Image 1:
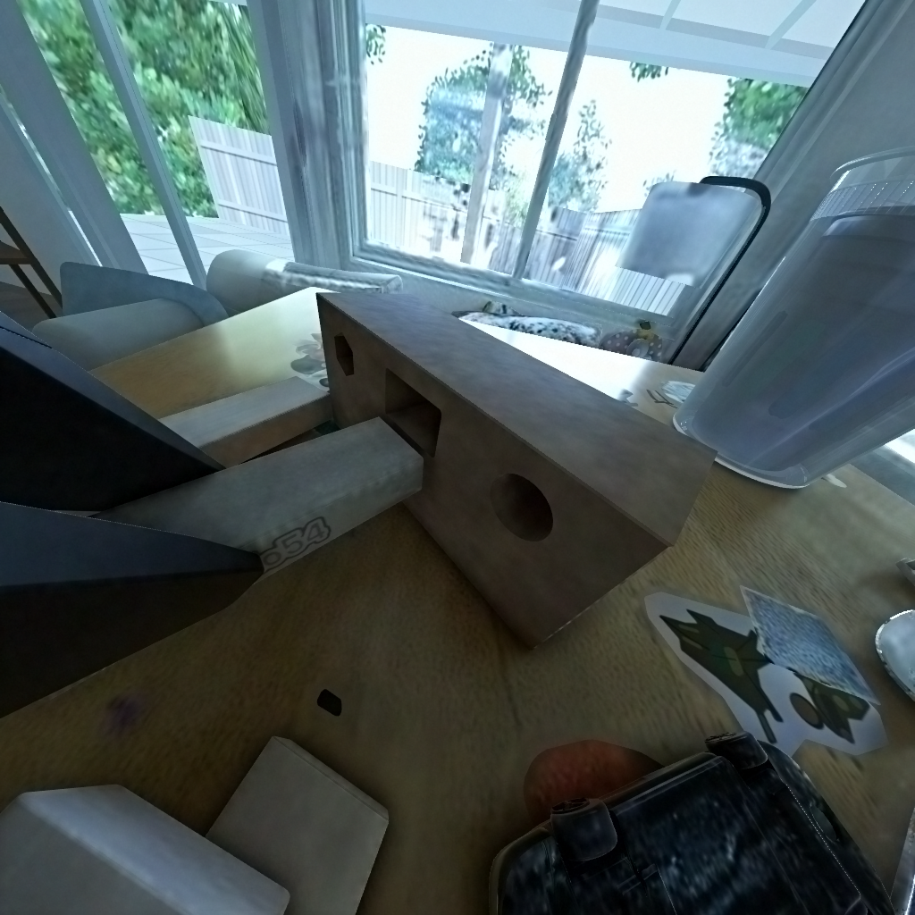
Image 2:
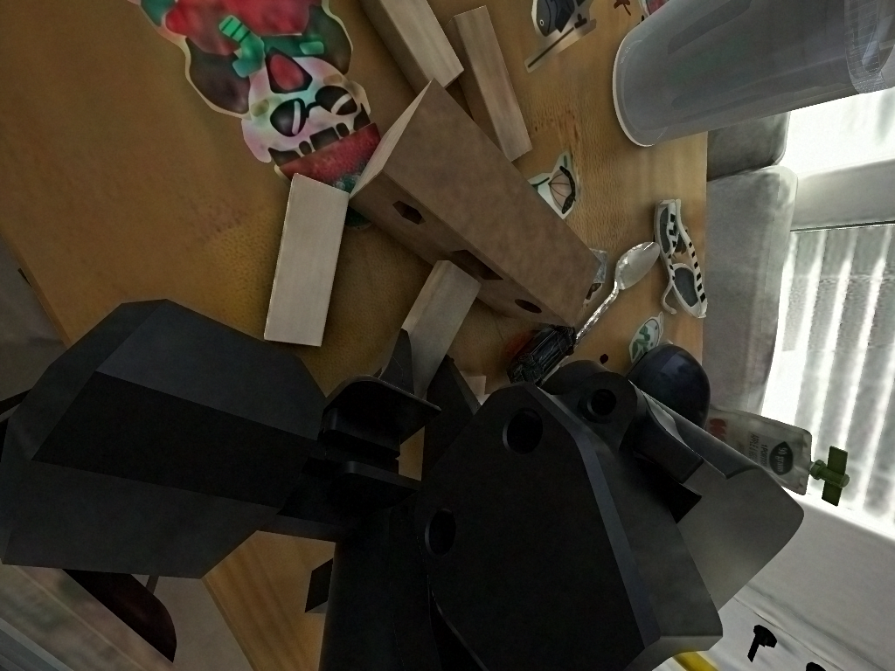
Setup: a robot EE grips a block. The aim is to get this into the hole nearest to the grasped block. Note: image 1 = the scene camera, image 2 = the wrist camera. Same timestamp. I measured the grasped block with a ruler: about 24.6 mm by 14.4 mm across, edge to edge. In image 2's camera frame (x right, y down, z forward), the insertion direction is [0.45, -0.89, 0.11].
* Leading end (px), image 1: (399, 452)
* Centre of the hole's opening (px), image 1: (409, 412)
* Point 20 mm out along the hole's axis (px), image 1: (343, 431)
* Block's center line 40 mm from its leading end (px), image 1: (258, 515)
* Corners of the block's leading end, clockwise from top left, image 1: (378, 415), (424, 458), (422, 490), (381, 448)
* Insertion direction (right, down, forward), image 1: [0.73, -0.35, 0.59]
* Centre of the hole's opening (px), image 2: (476, 265)
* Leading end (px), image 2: (459, 272)
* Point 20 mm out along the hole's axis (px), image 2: (458, 300)
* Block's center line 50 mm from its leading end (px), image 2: (416, 354)
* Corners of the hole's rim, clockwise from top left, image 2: (448, 251), (466, 249), (504, 279), (484, 279)
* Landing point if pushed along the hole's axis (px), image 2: (462, 267)
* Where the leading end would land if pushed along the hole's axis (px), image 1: (408, 449)
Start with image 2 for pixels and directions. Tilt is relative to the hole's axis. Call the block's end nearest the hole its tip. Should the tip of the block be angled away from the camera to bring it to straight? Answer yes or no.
yes
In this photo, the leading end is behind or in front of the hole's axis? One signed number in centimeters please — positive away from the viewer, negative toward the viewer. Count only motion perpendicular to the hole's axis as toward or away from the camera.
1.3
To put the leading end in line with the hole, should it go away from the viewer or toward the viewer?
Toward
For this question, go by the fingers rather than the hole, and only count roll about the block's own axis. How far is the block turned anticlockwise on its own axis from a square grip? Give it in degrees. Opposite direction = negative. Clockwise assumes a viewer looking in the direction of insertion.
0.2
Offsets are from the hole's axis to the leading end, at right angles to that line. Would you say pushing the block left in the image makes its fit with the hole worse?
Yes
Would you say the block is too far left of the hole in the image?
Yes
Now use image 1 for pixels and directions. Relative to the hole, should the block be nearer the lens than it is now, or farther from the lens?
Nearer
